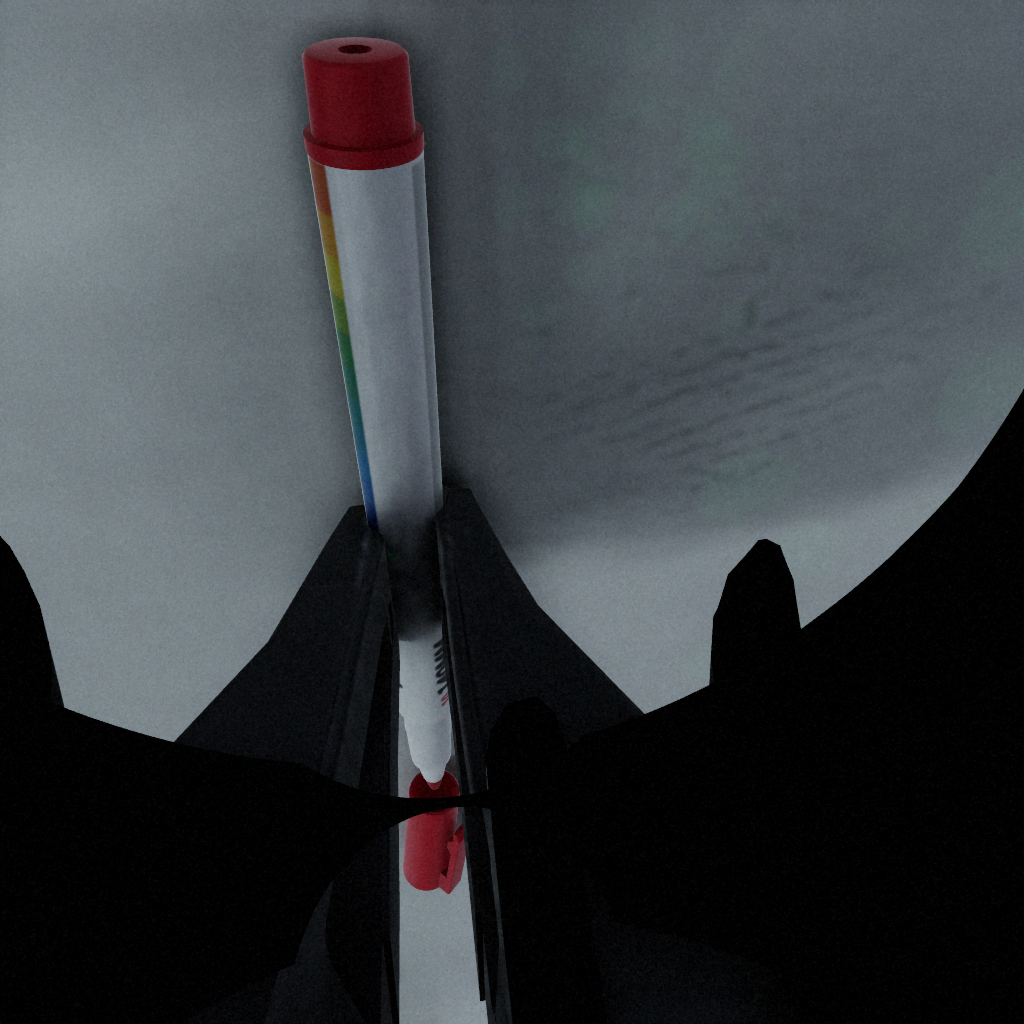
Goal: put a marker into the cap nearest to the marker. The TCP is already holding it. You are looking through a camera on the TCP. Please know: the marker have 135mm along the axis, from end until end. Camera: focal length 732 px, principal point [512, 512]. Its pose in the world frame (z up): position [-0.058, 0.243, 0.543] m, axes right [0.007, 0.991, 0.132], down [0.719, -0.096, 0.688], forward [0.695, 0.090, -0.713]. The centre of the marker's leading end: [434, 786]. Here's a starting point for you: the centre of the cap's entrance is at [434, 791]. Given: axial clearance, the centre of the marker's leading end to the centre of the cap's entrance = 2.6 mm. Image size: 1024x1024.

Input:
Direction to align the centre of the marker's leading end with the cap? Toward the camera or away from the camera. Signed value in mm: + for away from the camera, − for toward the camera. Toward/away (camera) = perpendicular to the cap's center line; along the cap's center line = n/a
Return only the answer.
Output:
0.4
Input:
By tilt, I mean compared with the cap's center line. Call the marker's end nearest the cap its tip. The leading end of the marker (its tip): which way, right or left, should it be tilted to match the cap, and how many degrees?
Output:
Left, 5.0°
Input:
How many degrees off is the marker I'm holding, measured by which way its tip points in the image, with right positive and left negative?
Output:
5.0°
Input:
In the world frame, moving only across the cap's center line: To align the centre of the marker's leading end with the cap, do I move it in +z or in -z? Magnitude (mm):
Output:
0.4 mm -z
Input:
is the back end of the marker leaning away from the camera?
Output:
no
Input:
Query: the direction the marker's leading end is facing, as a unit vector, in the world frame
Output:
[1.00, -0.03, -0.02]
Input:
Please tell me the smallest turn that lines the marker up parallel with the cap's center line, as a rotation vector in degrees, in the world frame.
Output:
[0, -2, -5]
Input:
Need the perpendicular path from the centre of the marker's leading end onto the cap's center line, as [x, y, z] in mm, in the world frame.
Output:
[0.0, 0.0, -0.4]
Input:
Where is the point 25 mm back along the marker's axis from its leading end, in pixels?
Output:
[428, 728]
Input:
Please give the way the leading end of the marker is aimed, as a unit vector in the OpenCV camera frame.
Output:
[-0.03, 0.71, 0.71]
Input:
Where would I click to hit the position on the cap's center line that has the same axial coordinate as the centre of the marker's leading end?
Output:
[434, 785]
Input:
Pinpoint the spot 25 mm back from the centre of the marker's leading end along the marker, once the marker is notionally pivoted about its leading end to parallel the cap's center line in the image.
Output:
[440, 723]
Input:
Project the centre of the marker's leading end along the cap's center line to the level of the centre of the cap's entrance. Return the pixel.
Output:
[434, 792]
